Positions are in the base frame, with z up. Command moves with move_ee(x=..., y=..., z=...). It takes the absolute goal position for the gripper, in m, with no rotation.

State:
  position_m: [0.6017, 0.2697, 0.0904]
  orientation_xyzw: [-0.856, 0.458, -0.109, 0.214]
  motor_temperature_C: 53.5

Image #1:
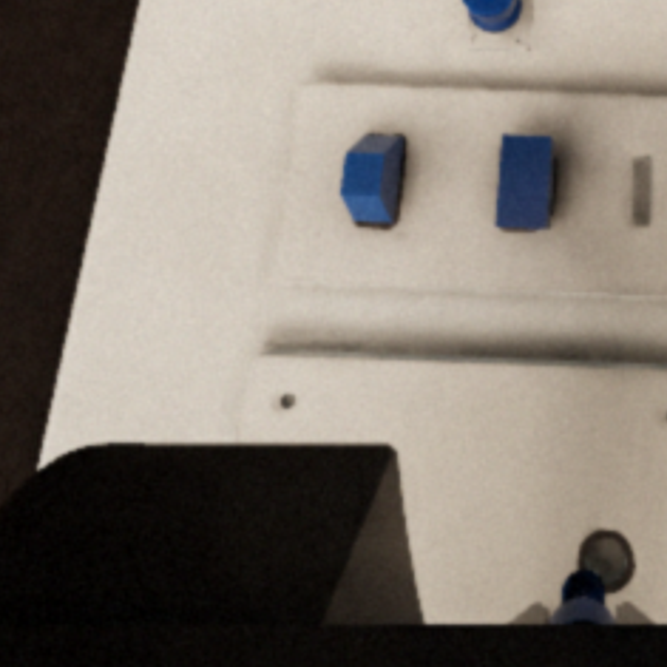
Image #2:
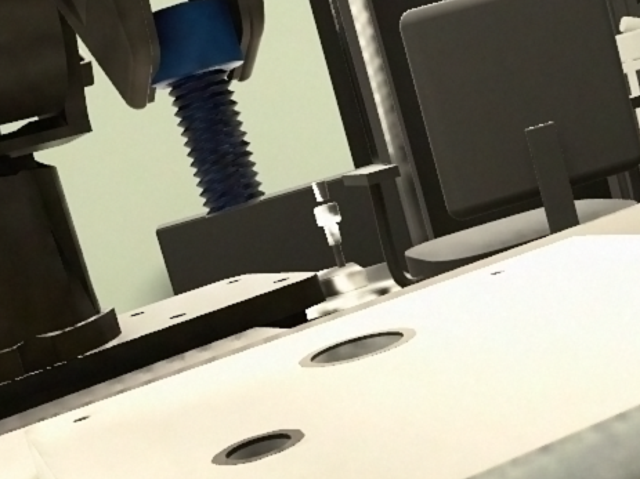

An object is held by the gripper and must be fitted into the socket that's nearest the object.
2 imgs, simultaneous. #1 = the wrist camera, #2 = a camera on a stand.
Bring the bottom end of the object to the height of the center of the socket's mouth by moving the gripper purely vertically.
move_ee(x=0.6017, y=0.2697, z=0.0588)

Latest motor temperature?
53.5 C

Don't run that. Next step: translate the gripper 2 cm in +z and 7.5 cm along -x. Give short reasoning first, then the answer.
Now at [0.6017, 0.2697, 0.0904]
Move by [-0.0750, 0.0000, 0.0200]
x: 0.6017 - 0.0750 = 0.5267
y: 0.2697 + 0.0000 = 0.2697
z: 0.0904 + 0.0200 = 0.1104
So: move_ee(x=0.5267, y=0.2697, z=0.1104)
